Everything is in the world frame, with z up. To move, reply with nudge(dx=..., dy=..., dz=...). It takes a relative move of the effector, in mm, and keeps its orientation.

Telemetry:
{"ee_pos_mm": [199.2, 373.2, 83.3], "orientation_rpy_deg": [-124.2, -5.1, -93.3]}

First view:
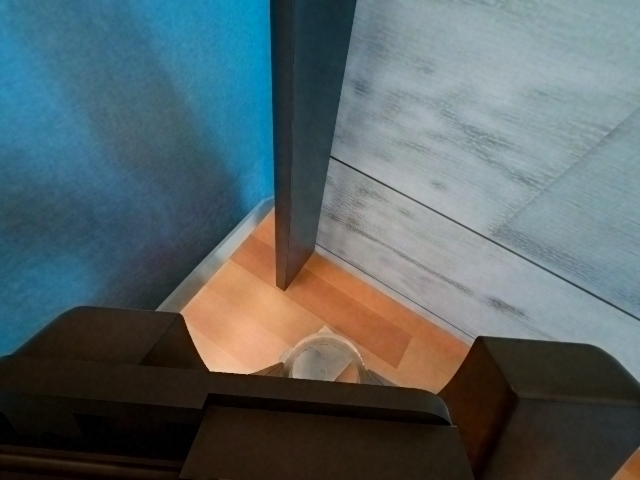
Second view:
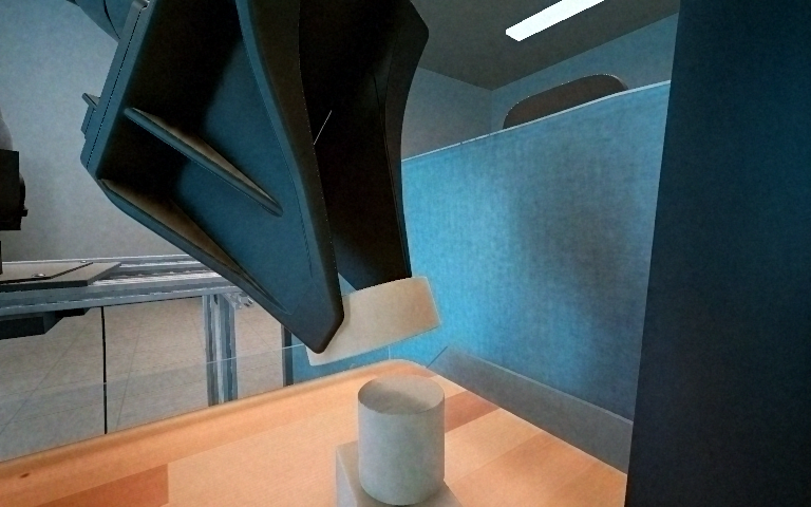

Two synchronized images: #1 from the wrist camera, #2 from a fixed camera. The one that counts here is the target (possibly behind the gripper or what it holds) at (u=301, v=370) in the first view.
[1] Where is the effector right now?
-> [199.2, 373.2, 83.3]
